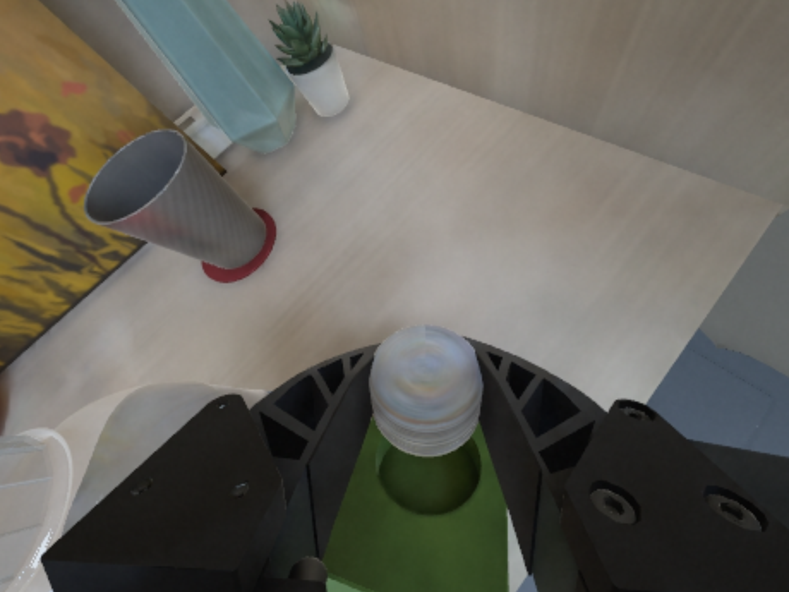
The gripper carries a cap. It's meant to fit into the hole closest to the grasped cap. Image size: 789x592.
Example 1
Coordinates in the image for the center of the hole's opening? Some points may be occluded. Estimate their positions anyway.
x=427, y=455
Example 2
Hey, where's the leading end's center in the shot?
x=425, y=397
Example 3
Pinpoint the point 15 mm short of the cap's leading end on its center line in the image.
x=425, y=375
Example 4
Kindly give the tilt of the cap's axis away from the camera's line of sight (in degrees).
27
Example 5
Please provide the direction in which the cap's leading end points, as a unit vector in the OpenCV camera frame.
[0.05, 0.77, 0.64]
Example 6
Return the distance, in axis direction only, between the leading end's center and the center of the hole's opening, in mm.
33
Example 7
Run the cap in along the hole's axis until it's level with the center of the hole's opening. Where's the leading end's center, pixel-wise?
x=426, y=456
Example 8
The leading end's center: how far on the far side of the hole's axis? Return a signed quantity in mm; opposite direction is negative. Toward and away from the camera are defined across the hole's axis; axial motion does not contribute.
-1
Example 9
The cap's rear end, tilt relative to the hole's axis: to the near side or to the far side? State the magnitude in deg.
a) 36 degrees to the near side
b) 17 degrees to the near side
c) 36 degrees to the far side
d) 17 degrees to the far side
b
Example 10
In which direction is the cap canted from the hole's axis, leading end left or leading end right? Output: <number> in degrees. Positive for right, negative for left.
0
